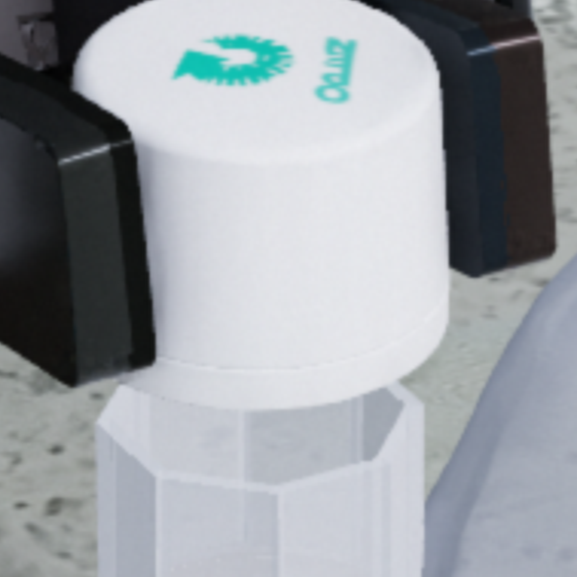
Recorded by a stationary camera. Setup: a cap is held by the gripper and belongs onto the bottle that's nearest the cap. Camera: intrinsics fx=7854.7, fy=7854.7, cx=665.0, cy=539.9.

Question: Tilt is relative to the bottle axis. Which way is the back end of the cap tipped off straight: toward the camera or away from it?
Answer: The back end is tipped toward the camera.
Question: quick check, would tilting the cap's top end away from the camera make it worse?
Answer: no
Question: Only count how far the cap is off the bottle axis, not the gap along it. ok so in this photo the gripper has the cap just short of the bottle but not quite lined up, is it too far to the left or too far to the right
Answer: too far to the left
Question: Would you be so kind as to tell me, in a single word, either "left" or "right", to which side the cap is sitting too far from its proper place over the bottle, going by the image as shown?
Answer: left
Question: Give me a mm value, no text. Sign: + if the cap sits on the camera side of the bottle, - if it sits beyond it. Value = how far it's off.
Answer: -1.8
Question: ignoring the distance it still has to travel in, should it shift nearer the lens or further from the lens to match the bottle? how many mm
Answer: nearer the lens, 1.8 mm
